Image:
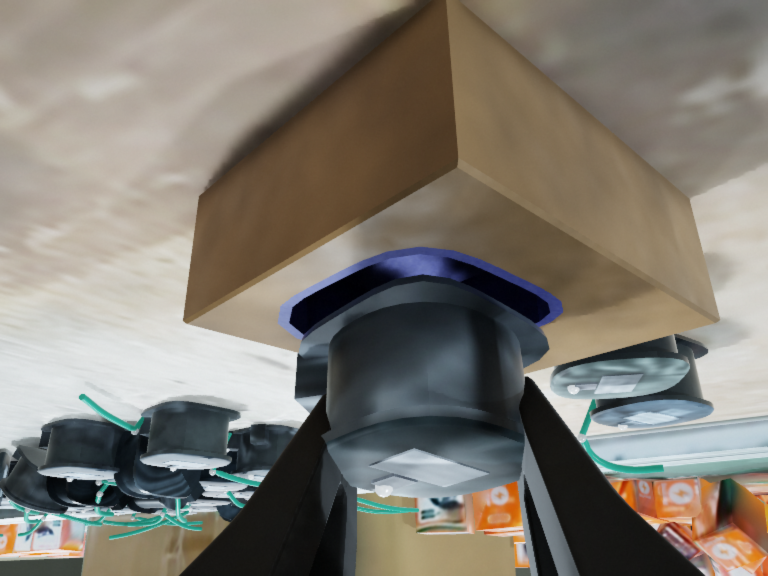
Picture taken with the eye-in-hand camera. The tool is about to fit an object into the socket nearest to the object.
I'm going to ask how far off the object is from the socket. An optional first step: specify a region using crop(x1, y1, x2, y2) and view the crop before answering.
crop(200, 106, 670, 576)
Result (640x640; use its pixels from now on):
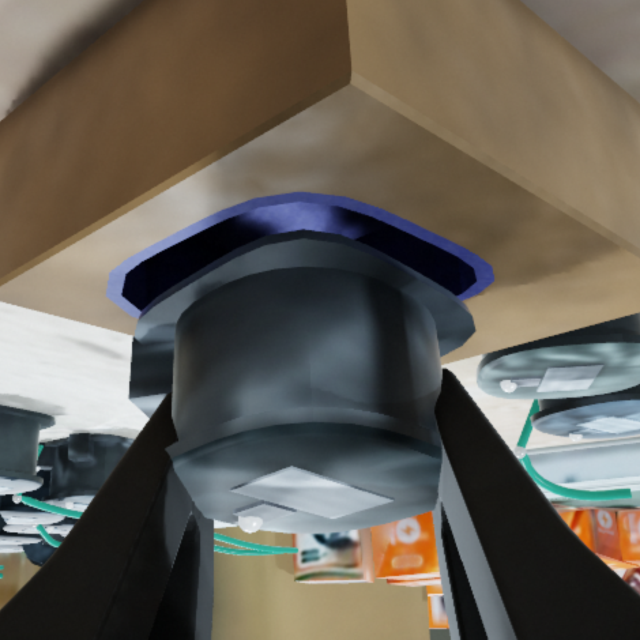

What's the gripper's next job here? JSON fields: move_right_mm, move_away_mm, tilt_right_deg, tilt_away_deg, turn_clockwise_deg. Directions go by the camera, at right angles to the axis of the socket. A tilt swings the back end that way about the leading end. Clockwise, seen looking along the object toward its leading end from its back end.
{"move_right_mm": -0.4, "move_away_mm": -3.7, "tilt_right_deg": 0, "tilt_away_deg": 9, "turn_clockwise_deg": 0}
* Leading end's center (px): (294, 327)
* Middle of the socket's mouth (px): (289, 288)
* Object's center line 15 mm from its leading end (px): (300, 443)
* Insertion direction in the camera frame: [-0.01, -0.91, 0.42]
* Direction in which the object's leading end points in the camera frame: [-0.01, -0.84, 0.55]
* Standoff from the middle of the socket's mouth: 0.39 cm
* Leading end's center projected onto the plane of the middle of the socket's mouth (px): (293, 299)
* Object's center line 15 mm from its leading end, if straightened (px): (299, 448)
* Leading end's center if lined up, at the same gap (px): (290, 317)
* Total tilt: 9°
